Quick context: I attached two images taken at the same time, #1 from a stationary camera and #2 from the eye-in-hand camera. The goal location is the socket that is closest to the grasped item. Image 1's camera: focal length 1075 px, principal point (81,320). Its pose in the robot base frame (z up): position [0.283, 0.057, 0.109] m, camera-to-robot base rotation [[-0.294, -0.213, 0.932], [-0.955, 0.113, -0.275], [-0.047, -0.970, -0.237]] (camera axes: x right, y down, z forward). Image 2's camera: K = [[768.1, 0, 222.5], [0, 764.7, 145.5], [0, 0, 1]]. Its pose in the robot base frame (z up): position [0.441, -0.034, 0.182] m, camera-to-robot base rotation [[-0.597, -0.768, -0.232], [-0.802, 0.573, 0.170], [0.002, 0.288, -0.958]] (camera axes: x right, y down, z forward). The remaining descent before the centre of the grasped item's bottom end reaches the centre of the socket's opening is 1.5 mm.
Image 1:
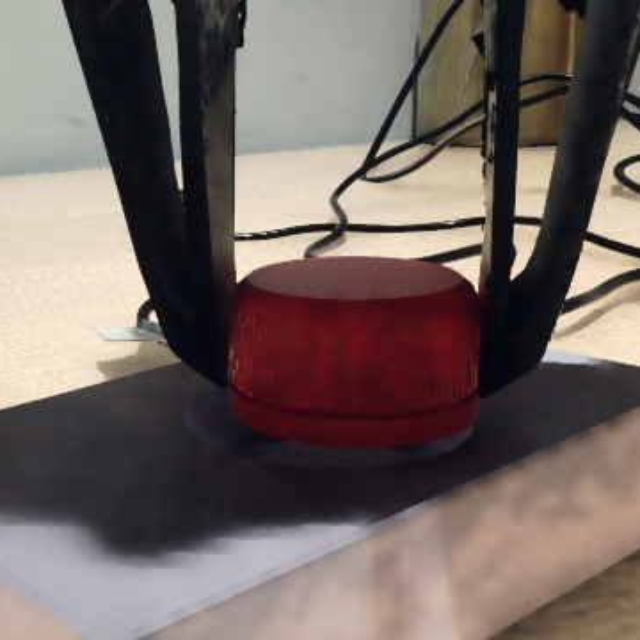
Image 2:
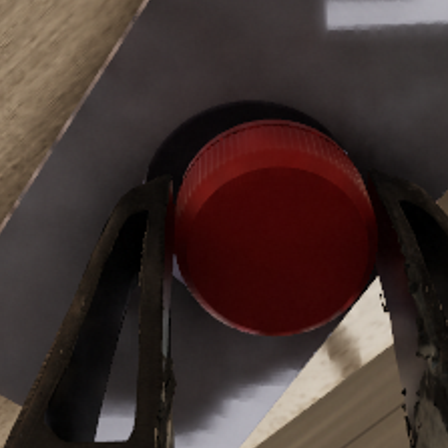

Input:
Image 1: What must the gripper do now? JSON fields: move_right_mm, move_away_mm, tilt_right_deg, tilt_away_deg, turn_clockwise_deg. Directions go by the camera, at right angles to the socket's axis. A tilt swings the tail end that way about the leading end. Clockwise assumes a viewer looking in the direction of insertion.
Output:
{"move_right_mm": -3.3, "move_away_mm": 0.2, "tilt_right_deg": 0, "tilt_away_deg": 0, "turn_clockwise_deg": 0}
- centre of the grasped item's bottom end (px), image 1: (350,405)
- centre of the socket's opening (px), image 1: (324,415)
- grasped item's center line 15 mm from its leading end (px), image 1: (351,291)
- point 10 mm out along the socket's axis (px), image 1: (324,340)
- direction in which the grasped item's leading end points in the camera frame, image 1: [0.05, 0.97, 0.24]
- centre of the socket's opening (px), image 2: (250,206)
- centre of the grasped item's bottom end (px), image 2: (270,208)
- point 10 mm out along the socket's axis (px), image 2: (252,229)
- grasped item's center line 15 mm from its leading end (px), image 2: (276,246)
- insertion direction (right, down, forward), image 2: [0.00, -0.29, 0.96]
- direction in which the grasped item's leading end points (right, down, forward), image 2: [0.00, -0.29, 0.96]
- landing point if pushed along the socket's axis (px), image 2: (270,205)
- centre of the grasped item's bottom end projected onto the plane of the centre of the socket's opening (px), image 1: (350,416)
